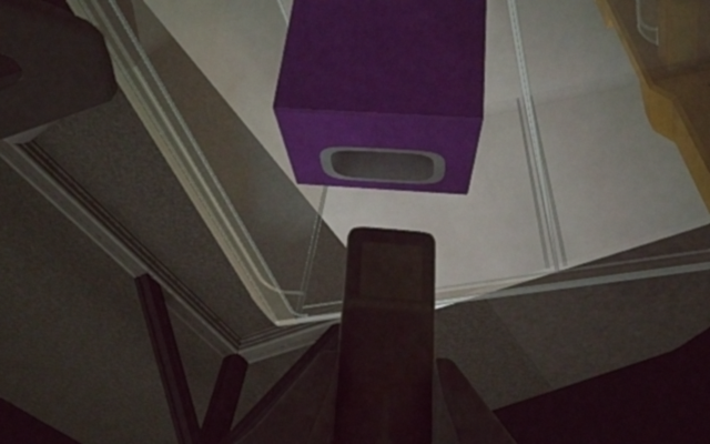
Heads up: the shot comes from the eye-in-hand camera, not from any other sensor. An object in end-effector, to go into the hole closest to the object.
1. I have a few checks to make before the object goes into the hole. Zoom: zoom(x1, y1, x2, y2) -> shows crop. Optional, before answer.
zoom(170, 34, 580, 444)
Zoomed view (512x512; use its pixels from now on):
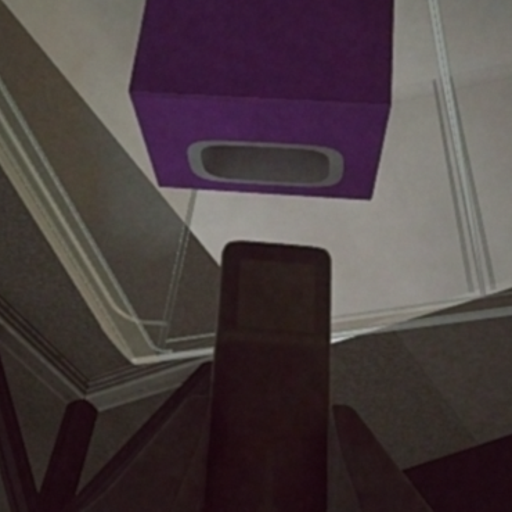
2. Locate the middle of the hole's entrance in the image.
[265, 164]
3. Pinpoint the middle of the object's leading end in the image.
[276, 252]
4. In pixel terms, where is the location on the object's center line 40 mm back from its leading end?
[265, 500]
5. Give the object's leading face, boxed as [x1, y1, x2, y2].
[221, 237, 331, 266]
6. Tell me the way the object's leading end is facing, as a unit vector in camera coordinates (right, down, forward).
[0.07, -0.88, 0.47]
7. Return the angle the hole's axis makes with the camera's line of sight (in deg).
60°
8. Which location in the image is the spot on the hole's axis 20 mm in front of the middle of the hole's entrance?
[252, 285]
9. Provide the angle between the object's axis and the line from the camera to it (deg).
63°
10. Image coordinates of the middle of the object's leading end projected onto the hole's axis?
[260, 210]
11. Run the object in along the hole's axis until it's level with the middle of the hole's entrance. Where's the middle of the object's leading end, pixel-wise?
[280, 210]
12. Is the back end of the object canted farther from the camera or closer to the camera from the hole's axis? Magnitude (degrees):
closer, 4°
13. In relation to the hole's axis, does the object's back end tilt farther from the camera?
no
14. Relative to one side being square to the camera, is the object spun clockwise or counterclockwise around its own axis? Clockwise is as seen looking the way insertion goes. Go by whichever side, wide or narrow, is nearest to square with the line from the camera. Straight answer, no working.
clockwise
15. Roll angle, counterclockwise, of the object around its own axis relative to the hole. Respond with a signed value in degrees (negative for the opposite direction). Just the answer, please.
-7
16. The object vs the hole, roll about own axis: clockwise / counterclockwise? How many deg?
clockwise, 7°
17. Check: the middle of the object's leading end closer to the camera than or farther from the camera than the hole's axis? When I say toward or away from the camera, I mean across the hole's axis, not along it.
farther
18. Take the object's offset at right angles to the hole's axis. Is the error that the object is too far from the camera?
Yes
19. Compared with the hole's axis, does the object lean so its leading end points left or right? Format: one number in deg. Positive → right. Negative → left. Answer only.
-2
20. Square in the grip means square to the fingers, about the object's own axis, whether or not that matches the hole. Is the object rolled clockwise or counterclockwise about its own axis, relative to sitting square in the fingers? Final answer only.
clockwise
